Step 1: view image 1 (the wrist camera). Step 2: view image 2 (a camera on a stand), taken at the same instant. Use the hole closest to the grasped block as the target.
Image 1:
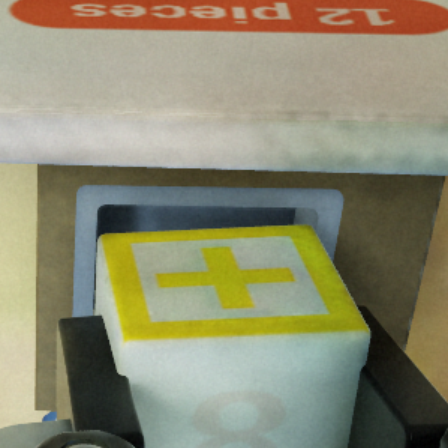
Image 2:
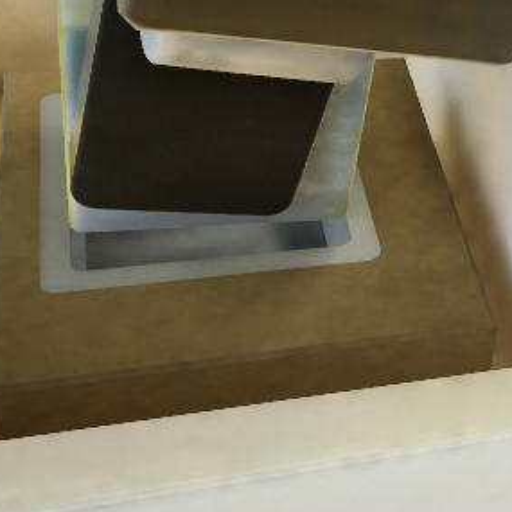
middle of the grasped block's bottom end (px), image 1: (197, 319)
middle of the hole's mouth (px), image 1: (198, 298)
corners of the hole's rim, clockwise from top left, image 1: (97, 202), (320, 208), (290, 385), (90, 377)
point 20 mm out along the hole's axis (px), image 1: (205, 382)
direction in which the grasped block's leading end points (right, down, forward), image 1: [-0.01, -0.54, 0.84]
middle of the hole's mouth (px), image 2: (206, 173)
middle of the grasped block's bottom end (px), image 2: (202, 138)
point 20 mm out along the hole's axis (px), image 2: (195, 37)
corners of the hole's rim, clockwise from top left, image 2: (67, 106), (316, 94), (353, 244), (67, 272)
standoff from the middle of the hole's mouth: 5.3 mm
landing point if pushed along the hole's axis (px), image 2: (205, 171)
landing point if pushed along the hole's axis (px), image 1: (195, 298)

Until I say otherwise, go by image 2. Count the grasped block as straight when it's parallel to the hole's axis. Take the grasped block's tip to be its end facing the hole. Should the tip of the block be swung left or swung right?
It should be swung right.

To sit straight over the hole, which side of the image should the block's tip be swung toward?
Right

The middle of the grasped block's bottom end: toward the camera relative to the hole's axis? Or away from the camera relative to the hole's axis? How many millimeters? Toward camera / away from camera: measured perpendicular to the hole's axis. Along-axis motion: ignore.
away, 0.4 mm

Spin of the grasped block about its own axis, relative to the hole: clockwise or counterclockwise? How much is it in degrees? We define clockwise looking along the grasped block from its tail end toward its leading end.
counterclockwise, 1 degree

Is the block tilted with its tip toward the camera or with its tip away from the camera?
It's tilted 7° with its tip away from the camera.

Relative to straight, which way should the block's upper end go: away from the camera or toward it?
Its upper end should go away from the camera.

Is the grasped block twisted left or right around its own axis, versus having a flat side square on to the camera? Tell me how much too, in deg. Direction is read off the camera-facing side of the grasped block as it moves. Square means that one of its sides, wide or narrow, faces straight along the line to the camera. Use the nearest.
right, 6 degrees
